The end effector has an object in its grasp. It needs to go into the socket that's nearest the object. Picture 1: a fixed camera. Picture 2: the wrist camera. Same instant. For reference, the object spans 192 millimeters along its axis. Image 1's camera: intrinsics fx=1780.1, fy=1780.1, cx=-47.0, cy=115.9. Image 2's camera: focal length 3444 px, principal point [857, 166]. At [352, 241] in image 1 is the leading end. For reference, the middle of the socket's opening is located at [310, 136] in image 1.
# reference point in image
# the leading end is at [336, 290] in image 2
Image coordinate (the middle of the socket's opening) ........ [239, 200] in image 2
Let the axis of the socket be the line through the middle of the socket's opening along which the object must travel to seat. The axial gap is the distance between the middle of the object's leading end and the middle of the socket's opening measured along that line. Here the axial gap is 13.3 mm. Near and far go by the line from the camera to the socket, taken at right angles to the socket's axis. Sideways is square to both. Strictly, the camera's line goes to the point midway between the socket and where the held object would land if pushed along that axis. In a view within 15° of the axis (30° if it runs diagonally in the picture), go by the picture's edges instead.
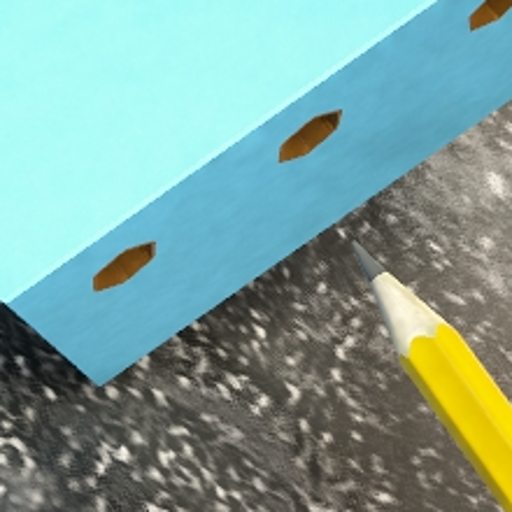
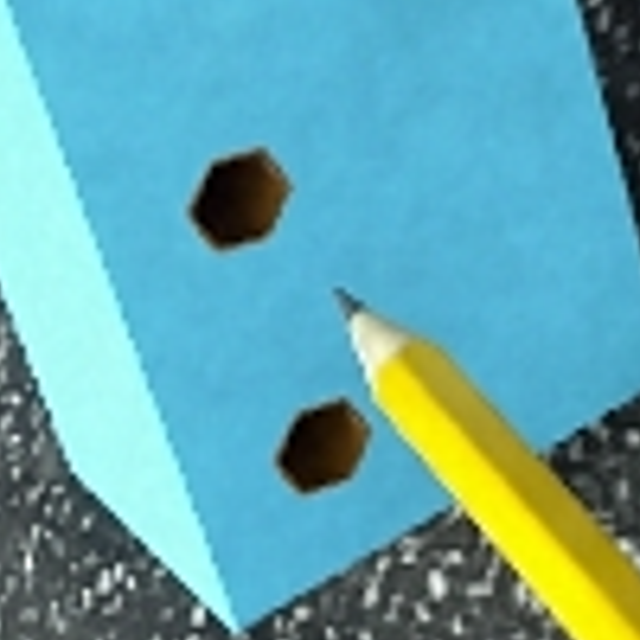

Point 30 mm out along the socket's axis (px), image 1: [468, 337]
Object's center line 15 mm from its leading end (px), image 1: [426, 344]
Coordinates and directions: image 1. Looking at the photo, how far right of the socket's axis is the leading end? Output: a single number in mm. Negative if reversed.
-4
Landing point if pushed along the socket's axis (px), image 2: [260, 229]
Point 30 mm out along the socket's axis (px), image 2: [418, 344]
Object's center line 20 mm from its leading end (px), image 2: [440, 411]
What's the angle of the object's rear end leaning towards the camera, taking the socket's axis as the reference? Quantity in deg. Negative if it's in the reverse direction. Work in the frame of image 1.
6
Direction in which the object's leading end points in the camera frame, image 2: [-0.52, -0.44, 0.73]
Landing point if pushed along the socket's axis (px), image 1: [286, 156]
